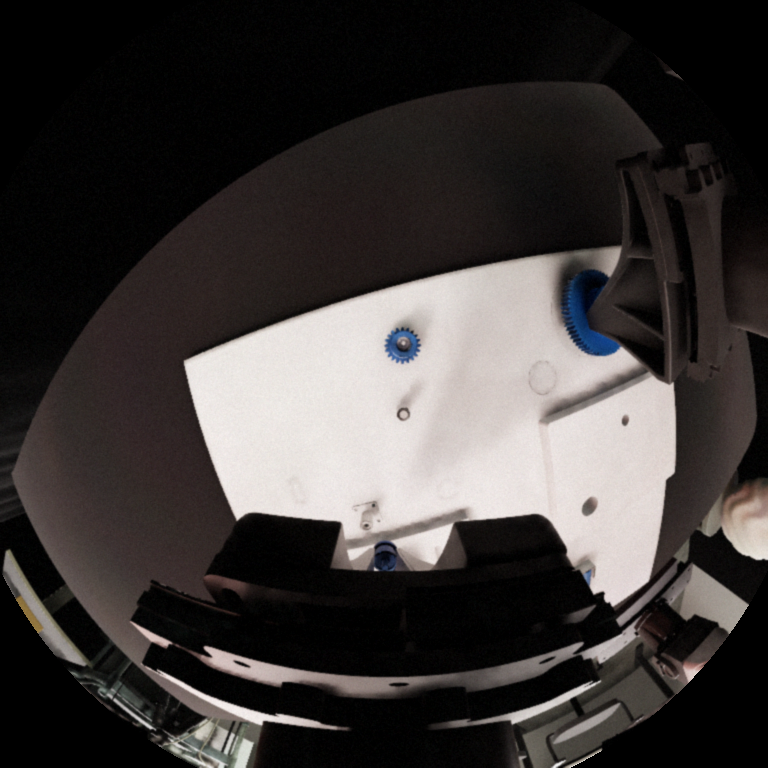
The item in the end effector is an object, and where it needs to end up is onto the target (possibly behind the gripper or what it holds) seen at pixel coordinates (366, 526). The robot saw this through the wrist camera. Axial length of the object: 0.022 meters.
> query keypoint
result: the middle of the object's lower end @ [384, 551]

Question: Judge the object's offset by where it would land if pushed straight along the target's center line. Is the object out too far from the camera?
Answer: Yes
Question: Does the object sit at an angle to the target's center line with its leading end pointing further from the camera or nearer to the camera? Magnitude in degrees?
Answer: Further, 12 degrees
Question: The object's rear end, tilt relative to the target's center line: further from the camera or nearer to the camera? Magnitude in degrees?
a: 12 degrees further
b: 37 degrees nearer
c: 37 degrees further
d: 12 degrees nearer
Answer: d
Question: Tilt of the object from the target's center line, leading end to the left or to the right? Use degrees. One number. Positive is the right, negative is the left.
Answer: 0
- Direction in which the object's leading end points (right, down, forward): [-0.01, 0.15, 0.99]
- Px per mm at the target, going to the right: 1.6
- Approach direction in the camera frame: [-0.01, -0.05, 1.00]
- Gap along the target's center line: 23.0 mm
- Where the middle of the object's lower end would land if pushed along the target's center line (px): [384, 530]
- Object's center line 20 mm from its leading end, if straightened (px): [385, 572]
